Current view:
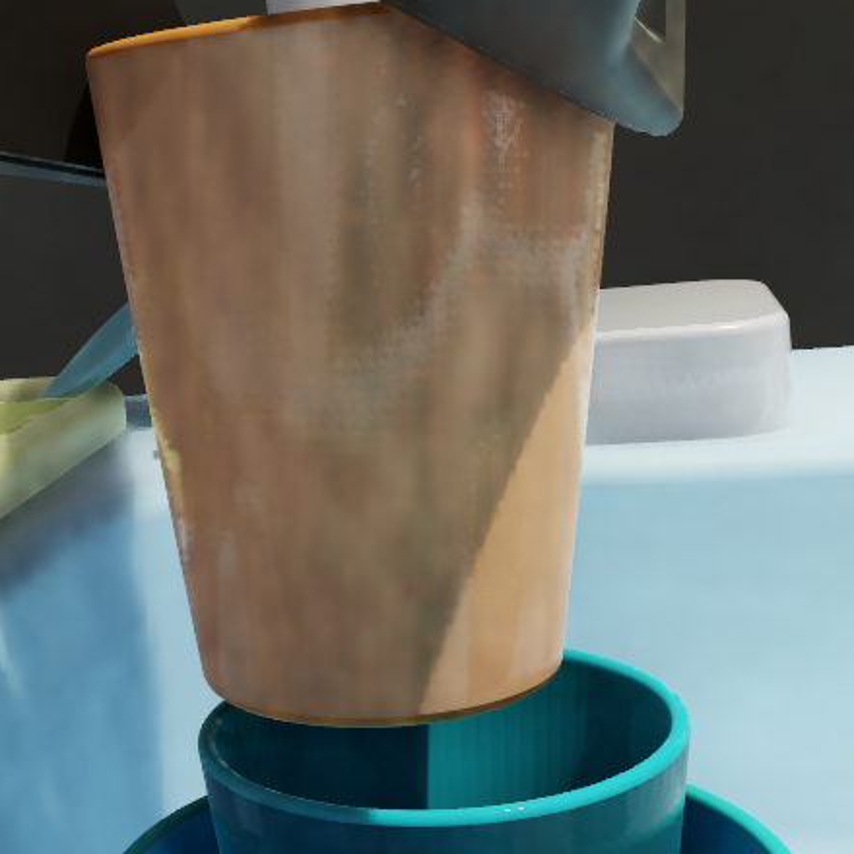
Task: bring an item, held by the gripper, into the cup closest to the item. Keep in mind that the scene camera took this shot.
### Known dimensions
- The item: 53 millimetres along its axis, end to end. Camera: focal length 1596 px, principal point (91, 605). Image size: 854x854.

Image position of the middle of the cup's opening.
(435, 716)

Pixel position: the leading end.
(379, 670)

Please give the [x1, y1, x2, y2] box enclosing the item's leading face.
[203, 620, 562, 732]

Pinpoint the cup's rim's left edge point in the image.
(213, 727)

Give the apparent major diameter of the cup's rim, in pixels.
457

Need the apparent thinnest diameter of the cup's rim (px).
164

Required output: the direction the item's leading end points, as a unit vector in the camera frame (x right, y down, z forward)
[0.10, 0.96, 0.26]

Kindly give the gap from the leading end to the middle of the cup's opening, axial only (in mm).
4

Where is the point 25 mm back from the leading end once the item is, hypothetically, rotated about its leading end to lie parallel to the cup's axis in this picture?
(358, 383)

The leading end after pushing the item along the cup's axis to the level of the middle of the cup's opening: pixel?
(382, 712)

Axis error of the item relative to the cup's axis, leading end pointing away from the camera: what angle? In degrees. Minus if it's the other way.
-1

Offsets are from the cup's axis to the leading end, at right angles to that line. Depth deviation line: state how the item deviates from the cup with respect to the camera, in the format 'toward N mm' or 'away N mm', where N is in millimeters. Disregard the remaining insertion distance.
away 2 mm

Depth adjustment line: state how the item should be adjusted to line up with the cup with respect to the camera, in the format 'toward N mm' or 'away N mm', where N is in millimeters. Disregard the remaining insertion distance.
toward 2 mm

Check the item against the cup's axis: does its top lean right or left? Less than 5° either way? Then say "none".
none

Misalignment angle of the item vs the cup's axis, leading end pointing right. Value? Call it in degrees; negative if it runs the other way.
-1
